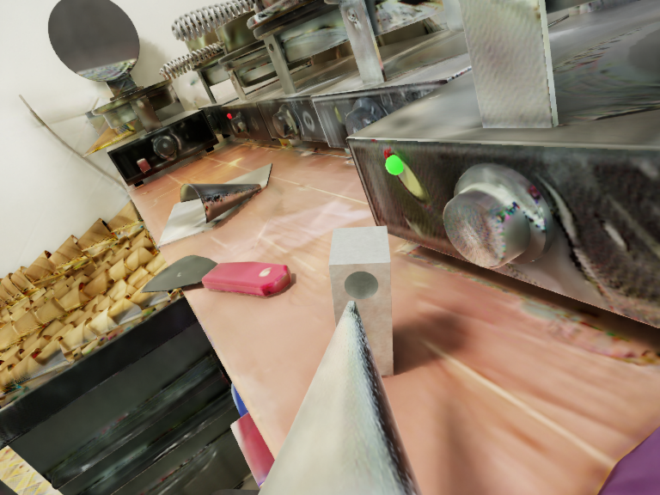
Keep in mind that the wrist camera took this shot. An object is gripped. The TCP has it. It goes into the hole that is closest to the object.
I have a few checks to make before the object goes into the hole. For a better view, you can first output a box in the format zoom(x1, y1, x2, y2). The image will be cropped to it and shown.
zoom(240, 230, 460, 450)
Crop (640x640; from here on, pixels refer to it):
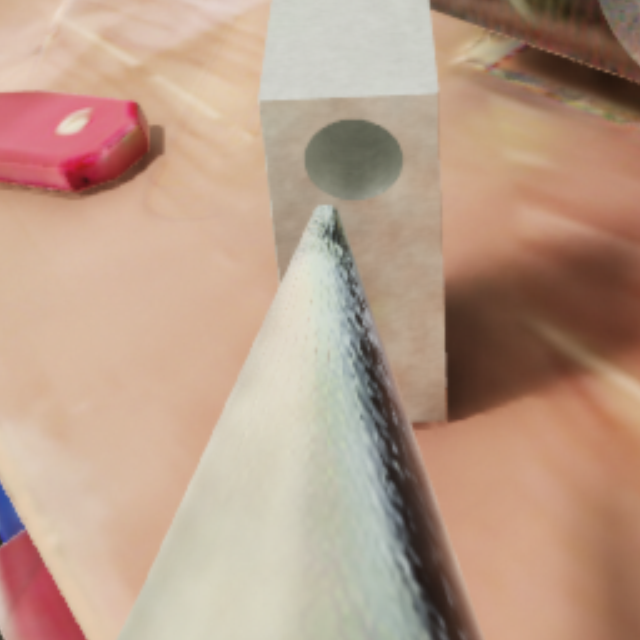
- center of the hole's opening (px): [353, 160]
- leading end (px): [326, 208]
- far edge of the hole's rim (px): [352, 200]
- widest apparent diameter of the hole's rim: 99 px
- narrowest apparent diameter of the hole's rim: 81 px
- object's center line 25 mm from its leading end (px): [321, 320]
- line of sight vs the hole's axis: 35 deg
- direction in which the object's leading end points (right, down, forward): [0.07, -0.48, 0.88]
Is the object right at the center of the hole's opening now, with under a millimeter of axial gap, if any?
no
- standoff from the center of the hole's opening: 19.0 mm
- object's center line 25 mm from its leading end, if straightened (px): [322, 323]
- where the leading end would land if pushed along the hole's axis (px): [329, 137]
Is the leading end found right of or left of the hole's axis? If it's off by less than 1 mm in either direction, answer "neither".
left
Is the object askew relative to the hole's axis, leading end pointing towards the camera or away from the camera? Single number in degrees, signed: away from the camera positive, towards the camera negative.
1
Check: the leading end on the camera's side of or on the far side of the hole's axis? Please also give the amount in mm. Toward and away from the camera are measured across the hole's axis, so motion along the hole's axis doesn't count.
4.5 mm to the camera's side
